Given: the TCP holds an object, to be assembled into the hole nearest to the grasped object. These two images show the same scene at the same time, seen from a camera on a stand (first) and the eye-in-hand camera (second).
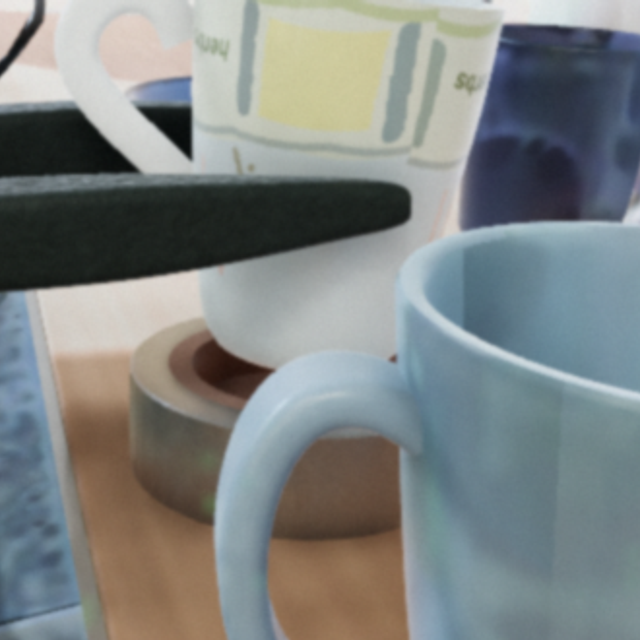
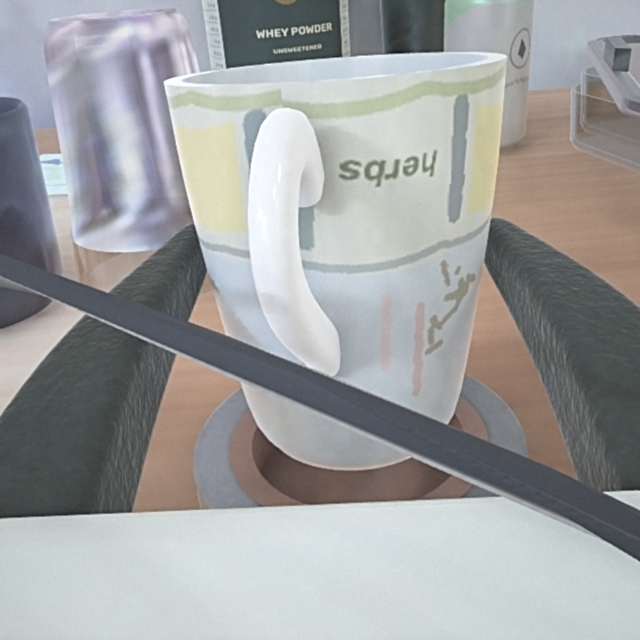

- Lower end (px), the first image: [301, 343]
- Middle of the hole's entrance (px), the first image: [301, 364]
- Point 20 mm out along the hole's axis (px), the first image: [305, 290]
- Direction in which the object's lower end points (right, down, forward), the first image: [-0.14, 0.91, 0.39]
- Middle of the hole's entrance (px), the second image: [357, 435]
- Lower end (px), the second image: [354, 418]
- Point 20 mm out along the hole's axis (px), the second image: [353, 372]
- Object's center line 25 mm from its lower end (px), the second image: [349, 333]
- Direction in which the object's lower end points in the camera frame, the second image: [0.07, 0.91, 0.40]
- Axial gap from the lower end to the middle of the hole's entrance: 6 mm
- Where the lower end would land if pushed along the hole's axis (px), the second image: [355, 436]
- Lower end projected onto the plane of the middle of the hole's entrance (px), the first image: [300, 363]
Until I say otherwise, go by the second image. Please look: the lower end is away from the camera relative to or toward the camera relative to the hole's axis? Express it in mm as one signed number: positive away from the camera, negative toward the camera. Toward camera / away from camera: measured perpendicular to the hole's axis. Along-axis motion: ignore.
0
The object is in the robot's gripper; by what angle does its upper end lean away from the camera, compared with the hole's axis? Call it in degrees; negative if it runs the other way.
4
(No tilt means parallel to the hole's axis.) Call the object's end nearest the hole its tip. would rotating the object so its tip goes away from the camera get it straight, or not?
yes
